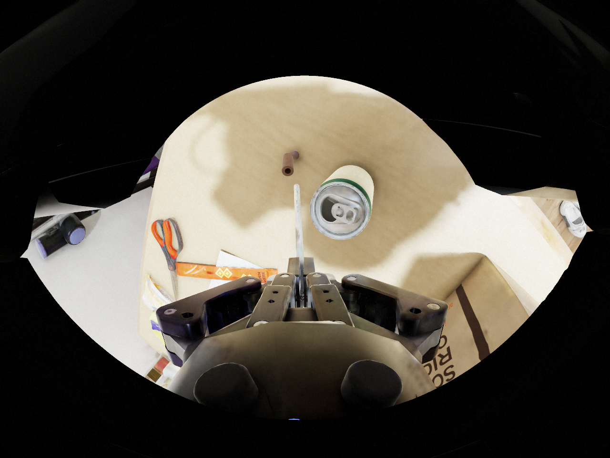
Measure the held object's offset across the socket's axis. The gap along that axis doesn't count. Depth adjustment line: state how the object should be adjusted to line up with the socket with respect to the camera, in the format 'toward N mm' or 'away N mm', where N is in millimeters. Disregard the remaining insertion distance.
toward 11.7 mm
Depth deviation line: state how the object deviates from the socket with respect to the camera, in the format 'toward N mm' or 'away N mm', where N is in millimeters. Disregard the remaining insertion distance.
away 11.7 mm
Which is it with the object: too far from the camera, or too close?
Too far from the camera, 11.7 mm.
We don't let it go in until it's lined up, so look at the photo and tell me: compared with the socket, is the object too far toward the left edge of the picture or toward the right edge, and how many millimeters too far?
Toward the right edge, 8.9 mm
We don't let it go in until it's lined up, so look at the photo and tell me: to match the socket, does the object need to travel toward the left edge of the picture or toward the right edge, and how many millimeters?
Toward the left edge, 8.9 mm
